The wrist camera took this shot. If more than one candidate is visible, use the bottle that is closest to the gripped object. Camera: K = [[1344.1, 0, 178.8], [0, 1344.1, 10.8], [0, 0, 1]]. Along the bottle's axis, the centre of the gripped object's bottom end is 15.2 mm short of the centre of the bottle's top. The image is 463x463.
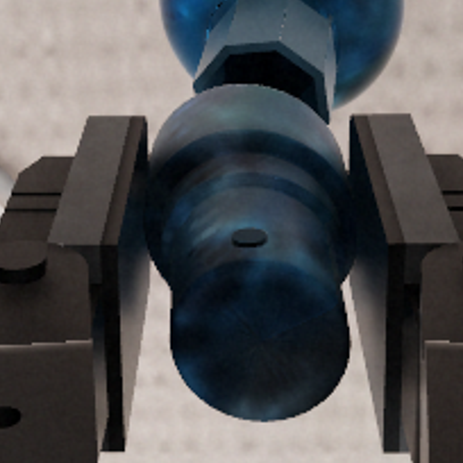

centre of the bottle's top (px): [261, 104]
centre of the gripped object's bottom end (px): [247, 173]
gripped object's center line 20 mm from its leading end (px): [247, 242]
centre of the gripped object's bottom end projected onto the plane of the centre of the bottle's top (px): [258, 115]
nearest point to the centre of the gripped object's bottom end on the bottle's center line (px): [249, 161]

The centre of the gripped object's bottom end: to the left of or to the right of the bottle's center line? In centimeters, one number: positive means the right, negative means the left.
0.0

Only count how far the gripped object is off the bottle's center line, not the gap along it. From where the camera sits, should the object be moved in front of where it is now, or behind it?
in front

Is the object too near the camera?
No

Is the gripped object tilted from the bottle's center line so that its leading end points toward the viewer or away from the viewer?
away

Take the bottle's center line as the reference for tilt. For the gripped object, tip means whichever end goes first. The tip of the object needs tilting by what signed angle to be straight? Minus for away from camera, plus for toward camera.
+9°

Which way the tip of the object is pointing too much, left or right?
It points too much to the left.
